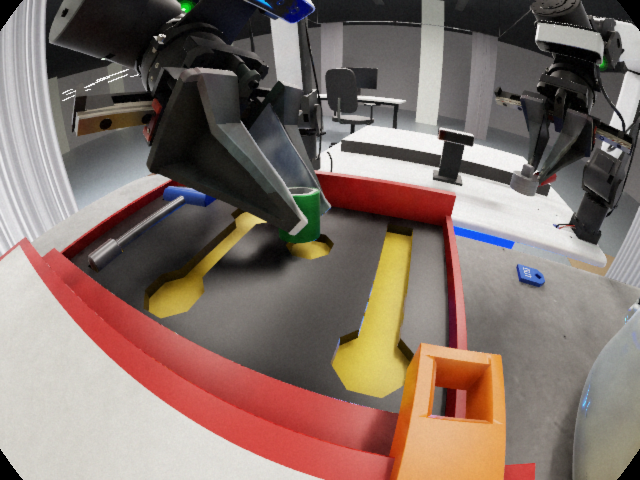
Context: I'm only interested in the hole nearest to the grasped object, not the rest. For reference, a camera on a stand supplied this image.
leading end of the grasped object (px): (299, 235)
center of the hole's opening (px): (310, 244)
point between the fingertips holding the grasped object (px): (310, 222)
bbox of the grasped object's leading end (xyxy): [279, 227, 320, 243]
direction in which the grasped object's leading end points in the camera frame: [0.00, 0.92, 0.40]
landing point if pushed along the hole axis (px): (300, 243)
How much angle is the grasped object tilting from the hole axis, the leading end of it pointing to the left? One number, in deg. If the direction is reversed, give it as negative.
1
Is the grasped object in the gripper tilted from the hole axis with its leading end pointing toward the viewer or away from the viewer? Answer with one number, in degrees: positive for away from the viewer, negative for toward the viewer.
-11
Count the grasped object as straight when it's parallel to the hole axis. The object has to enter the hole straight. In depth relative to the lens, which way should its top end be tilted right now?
Toward the lens
